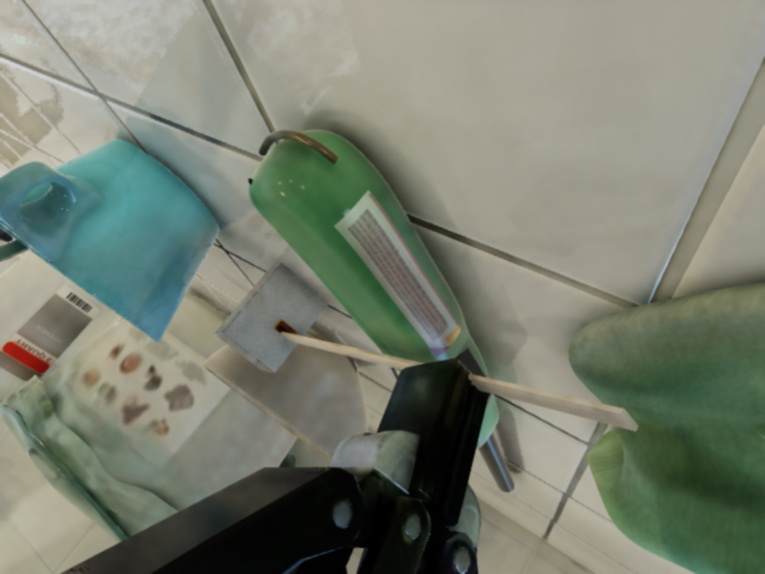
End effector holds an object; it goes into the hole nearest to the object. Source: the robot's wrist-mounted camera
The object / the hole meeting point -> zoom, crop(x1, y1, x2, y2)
crop(240, 300, 340, 400)
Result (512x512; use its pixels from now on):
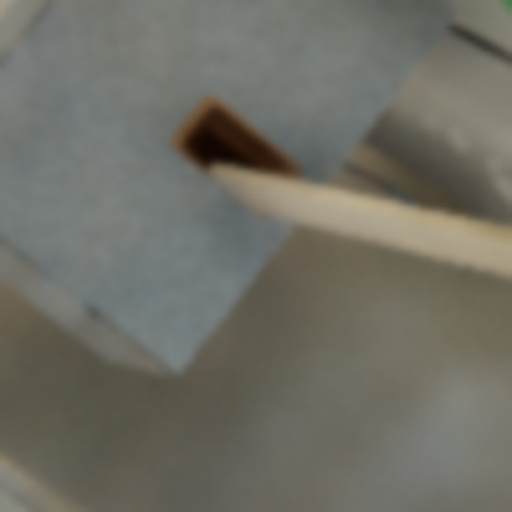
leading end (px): [234, 187]
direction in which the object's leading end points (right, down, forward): [-0.53, -0.01, 0.85]
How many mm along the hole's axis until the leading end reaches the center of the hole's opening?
Unclear when looking along the axis: about 0 to 13 mm. A side view would settle it.
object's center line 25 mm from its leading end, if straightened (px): [302, 184]
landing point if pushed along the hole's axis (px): [233, 187]
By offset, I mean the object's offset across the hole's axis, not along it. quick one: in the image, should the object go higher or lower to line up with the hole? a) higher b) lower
a
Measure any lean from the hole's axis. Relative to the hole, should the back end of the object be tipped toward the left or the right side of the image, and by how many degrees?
Toward the left side, 8 degrees
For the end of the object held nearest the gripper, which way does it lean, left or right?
right
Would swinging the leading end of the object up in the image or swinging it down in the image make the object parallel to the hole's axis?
down
